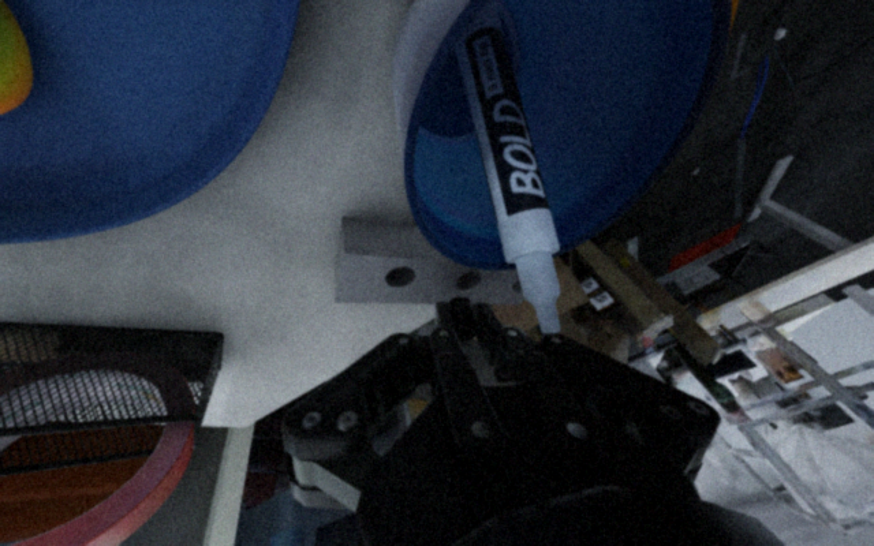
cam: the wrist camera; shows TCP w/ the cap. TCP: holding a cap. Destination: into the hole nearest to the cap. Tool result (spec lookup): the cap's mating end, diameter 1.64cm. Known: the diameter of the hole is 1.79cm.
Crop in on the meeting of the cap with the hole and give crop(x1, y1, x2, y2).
crop(380, 220, 520, 360)
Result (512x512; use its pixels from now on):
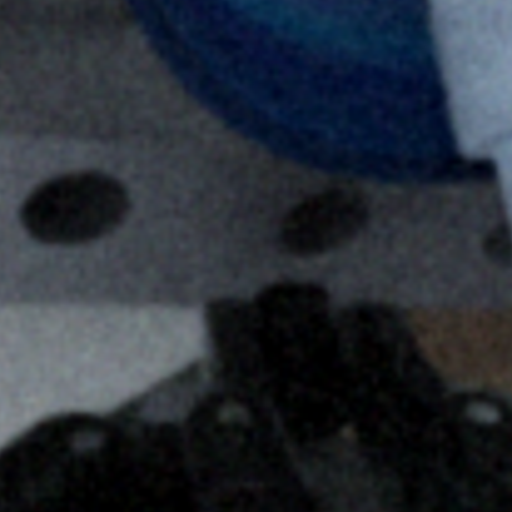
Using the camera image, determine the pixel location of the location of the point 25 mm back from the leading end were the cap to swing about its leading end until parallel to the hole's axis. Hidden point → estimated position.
x=337, y=423
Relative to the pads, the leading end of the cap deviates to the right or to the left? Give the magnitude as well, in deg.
left, 0.5°
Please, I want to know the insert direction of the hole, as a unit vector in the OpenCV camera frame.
[-0.25, -0.73, 0.64]
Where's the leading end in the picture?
x=290, y=301
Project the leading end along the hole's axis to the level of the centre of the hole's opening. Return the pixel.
x=271, y=253
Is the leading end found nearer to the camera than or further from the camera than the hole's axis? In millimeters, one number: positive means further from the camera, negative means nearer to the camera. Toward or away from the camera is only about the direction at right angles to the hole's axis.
2
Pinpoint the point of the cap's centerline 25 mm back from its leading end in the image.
x=304, y=434
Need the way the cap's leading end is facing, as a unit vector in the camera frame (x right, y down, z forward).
[-0.04, -0.81, 0.59]
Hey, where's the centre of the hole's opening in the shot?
x=325, y=223
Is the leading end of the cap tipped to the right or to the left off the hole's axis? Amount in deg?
right, 13.4°
